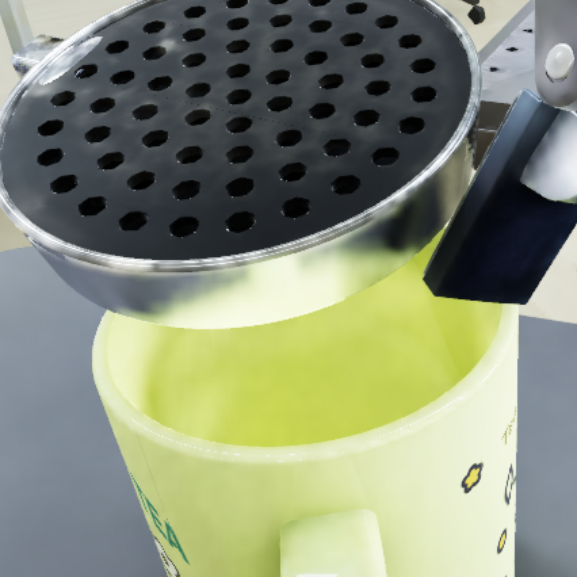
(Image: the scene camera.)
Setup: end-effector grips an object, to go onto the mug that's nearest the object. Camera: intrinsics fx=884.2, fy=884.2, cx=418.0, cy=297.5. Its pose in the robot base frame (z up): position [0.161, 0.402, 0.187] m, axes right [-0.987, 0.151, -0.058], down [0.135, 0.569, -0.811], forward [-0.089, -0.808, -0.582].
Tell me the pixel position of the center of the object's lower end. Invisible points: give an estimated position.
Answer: (259, 166)
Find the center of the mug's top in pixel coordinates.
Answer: (307, 305)
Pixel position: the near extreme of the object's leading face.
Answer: (288, 324)
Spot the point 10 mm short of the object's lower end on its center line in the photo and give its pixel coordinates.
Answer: (247, 124)
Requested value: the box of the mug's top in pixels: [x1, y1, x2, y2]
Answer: [90, 200, 518, 460]
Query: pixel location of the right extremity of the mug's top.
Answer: (512, 270)
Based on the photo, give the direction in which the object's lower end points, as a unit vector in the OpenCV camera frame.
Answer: [0.09, 0.67, 0.74]
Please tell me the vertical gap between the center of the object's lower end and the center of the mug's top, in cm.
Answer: 2.57
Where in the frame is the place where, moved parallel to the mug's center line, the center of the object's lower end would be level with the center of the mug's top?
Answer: (278, 273)
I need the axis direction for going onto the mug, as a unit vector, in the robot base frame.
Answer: [0.00, 0.00, -1.00]
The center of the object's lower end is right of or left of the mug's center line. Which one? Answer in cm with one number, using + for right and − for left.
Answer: -0.47
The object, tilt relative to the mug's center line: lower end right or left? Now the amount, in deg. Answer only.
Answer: 4° right
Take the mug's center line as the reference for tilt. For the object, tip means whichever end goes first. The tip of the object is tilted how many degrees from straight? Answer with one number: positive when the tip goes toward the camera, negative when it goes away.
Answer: -11°
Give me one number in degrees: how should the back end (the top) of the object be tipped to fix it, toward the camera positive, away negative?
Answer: -11°
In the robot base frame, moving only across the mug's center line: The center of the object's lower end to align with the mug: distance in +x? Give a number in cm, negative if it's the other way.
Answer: -0.55
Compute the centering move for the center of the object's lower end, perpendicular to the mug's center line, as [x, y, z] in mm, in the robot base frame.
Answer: [-5.5, 13.1, 0.0]
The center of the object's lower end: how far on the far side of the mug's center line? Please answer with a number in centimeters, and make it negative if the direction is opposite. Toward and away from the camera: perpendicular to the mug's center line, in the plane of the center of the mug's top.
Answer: 1.34
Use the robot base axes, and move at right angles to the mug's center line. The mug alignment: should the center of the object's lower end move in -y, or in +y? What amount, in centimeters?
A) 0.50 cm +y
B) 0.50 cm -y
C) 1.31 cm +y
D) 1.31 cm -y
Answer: C
